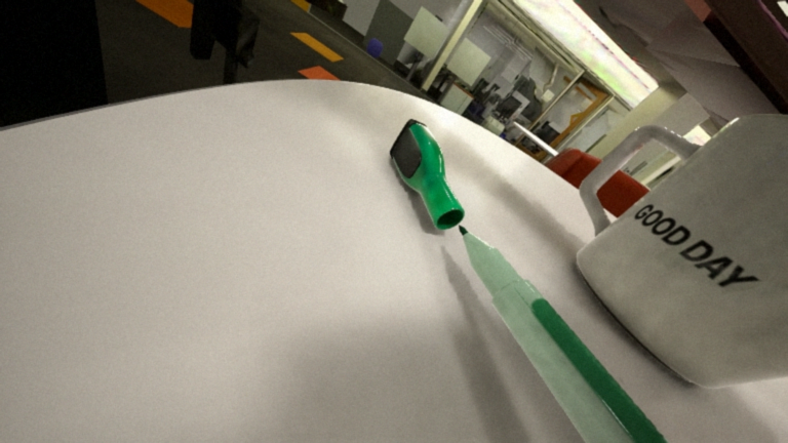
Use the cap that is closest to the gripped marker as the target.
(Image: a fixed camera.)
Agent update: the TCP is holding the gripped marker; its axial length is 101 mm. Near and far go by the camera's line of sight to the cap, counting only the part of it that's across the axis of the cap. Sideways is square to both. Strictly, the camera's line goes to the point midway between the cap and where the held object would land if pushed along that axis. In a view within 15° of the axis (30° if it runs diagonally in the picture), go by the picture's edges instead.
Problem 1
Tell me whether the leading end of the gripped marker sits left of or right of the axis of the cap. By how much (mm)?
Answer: right, 1.5 mm
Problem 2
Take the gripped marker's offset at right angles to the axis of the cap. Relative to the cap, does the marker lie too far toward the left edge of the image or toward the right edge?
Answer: It lies too far toward the right edge.
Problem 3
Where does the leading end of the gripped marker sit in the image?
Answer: (458, 224)
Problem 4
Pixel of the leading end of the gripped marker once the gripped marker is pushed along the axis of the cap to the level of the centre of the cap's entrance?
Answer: (453, 215)
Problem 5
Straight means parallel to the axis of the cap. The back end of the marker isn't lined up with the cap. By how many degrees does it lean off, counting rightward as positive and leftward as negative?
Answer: +7°
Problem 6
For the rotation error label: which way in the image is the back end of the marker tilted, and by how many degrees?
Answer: Right, 7°
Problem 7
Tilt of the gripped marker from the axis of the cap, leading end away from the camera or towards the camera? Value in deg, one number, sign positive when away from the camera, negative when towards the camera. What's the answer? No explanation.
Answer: +5
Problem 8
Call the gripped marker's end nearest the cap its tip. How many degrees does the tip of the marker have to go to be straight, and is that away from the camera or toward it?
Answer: 5°, toward the camera
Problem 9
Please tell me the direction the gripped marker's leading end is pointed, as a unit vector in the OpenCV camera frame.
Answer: [-0.32, -0.64, 0.70]
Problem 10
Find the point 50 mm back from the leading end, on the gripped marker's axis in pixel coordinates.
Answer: (606, 417)
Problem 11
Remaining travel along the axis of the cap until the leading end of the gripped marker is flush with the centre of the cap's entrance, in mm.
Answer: 3.8 mm
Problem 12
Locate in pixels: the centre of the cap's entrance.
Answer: (449, 219)
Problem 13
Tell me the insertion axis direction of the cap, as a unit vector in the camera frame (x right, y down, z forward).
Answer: [-0.26, -0.74, 0.61]
